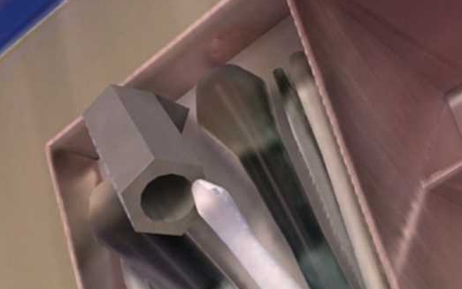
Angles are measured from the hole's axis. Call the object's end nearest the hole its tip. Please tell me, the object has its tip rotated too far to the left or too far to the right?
Too far to the left.
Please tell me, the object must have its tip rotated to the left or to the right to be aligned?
To the right.
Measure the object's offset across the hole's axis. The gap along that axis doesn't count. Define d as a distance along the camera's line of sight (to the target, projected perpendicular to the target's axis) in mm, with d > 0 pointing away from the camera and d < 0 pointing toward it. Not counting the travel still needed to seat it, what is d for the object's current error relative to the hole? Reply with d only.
-1
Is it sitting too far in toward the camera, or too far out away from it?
Too far in toward the camera
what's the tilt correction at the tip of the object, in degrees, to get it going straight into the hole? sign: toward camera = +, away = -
-9°
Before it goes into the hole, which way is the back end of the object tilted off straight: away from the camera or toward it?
The back end is tilted 9° away from the camera.
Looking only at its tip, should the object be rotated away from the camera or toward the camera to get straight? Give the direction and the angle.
Away from the camera, 9°
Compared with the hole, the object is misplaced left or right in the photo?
Right
